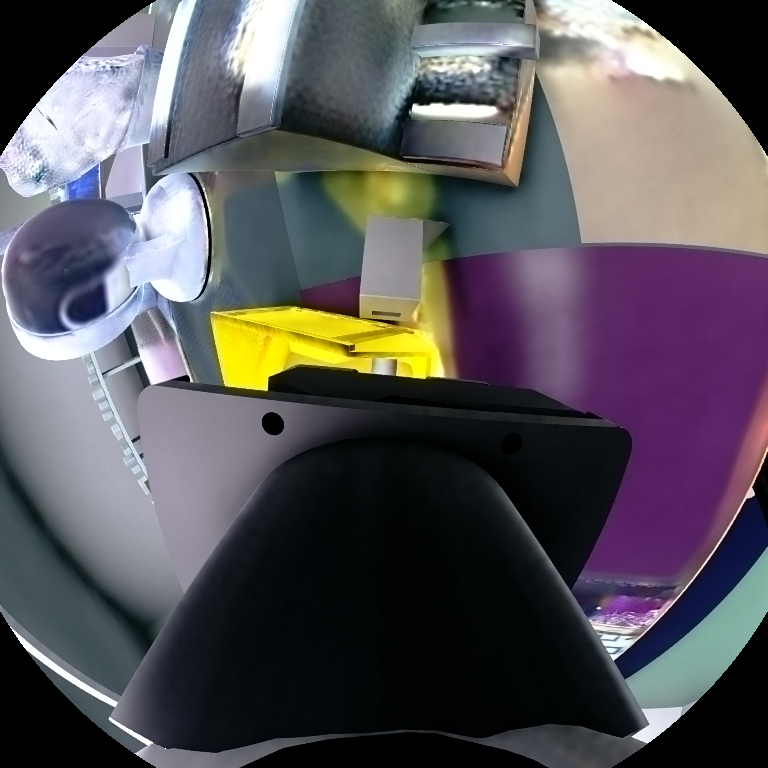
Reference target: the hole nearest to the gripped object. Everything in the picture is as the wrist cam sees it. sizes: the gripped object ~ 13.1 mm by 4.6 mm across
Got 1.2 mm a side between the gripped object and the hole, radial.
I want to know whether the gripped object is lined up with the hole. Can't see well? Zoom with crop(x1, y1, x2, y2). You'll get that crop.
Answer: crop(350, 270, 460, 380)
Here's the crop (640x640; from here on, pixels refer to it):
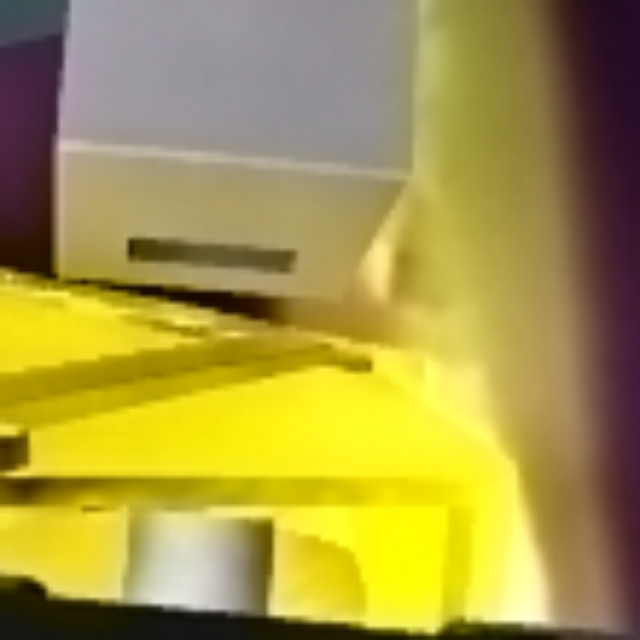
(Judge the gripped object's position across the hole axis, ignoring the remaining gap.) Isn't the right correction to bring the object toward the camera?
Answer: Yes
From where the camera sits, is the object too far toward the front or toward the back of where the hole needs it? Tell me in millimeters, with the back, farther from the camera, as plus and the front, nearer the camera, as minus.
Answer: +4.0 mm
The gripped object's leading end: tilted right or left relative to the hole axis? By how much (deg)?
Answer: right, 1 degree
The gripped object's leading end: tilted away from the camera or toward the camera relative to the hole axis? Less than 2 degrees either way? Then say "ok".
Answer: away
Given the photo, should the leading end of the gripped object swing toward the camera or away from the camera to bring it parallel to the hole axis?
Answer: toward
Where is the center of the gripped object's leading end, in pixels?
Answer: [202, 521]
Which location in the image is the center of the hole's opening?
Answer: [213, 255]
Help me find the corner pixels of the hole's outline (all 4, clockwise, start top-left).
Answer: [128, 236], [304, 251], [294, 274], [125, 259]
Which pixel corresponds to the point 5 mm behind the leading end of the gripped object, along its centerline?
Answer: [198, 576]
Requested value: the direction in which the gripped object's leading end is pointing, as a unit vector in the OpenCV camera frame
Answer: [0.08, -0.97, 0.21]
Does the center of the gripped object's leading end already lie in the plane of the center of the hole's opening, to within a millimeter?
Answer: no
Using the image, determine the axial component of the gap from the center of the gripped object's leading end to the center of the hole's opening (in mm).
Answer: 23.5 mm
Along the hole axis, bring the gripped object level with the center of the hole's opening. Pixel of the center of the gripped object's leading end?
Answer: [219, 269]
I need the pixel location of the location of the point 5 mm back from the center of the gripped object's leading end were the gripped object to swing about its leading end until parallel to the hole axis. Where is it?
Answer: [199, 577]
